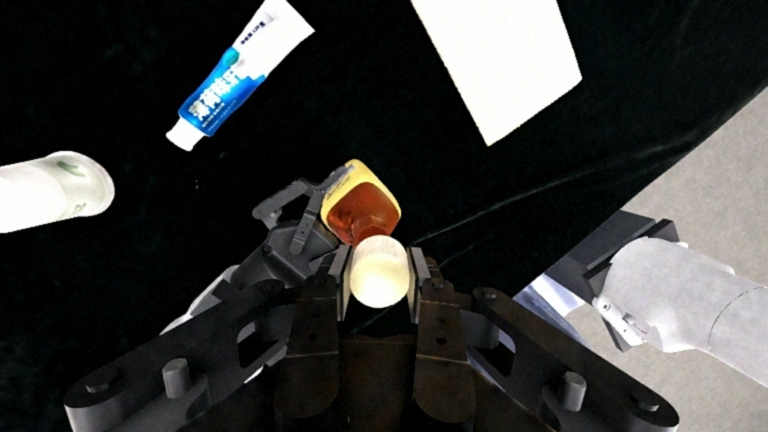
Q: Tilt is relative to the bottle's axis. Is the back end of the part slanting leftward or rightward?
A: It slants leftward.

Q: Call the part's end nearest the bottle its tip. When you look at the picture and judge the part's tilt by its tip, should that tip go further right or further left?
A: The tip should go further left.

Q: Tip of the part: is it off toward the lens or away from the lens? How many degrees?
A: Away from the lens, 4°

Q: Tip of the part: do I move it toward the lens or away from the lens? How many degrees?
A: Toward the lens, 4°

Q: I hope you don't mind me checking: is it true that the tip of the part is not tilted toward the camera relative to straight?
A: Yes
